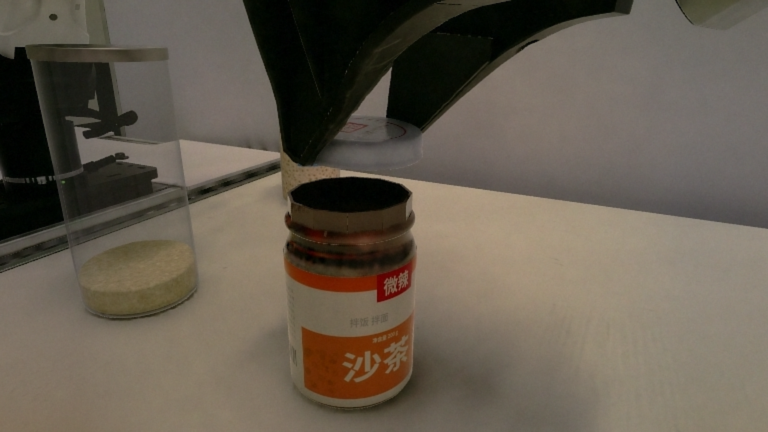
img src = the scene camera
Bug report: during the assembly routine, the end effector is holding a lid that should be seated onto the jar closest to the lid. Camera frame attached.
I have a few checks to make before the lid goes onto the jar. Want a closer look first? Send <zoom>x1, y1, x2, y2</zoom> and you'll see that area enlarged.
<zoom>220, 90, 450, 320</zoom>
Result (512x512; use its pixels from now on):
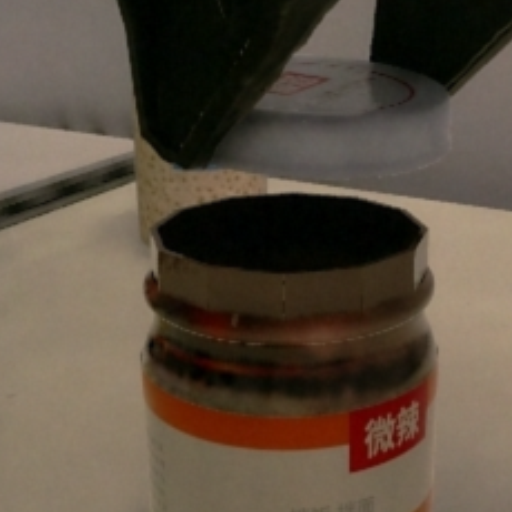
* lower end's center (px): x=304, y=135
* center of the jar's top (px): x=289, y=227
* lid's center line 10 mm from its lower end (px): x=306, y=88
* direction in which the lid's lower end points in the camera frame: [-0.07, 0.92, 0.38]
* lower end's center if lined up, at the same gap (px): x=288, y=156
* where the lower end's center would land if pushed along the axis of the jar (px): x=305, y=201
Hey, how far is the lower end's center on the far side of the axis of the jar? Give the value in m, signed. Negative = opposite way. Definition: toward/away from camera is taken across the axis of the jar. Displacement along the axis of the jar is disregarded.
0.0197
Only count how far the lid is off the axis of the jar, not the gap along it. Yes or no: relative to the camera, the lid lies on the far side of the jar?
Yes
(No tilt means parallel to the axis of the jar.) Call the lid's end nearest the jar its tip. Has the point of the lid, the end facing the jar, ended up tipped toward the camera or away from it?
Away from it
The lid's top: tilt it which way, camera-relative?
Away from the camera.
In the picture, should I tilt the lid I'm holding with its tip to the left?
No
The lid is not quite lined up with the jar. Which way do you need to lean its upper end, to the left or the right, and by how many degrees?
To the left, 3°
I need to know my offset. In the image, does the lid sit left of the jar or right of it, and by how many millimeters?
Right of it, 3.3 mm
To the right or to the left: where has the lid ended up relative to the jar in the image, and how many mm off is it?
To the right, 3.3 mm
